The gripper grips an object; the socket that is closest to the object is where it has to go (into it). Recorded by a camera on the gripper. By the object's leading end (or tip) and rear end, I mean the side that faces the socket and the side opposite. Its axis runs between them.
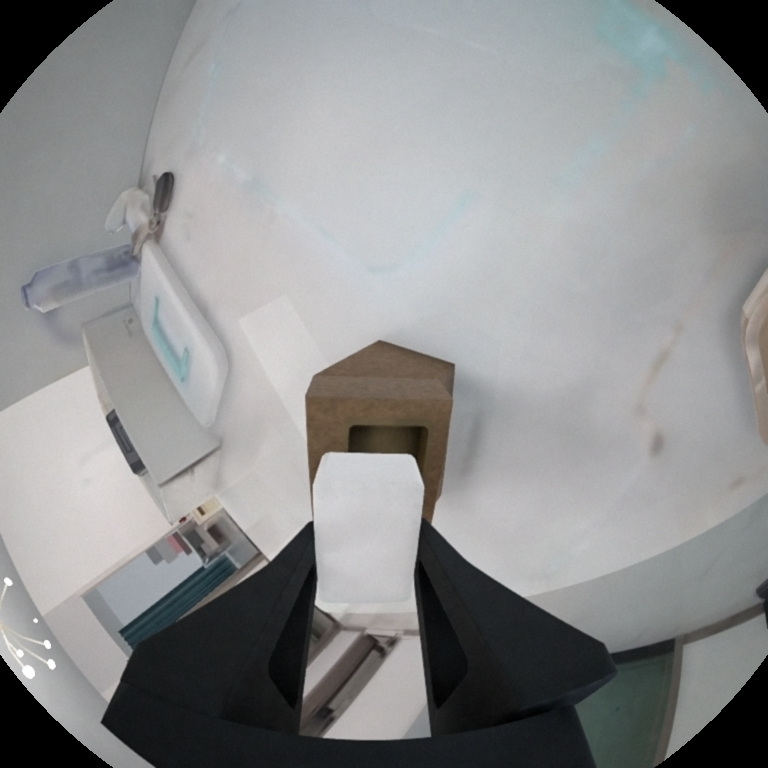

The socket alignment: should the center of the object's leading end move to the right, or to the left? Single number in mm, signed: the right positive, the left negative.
9.1
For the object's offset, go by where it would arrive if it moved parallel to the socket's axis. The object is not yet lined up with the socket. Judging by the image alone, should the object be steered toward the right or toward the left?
Toward the right
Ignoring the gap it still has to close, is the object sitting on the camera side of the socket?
Yes
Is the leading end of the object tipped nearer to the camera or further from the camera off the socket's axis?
further
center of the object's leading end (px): (365, 515)
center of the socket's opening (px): (384, 478)
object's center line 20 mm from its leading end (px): (365, 548)
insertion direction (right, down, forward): [-0.07, -0.34, 0.94]
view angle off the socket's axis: 36.8 degrees
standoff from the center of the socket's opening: 31.4 mm
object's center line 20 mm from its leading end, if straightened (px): (367, 555)
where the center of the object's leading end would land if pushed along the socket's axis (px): (363, 469)
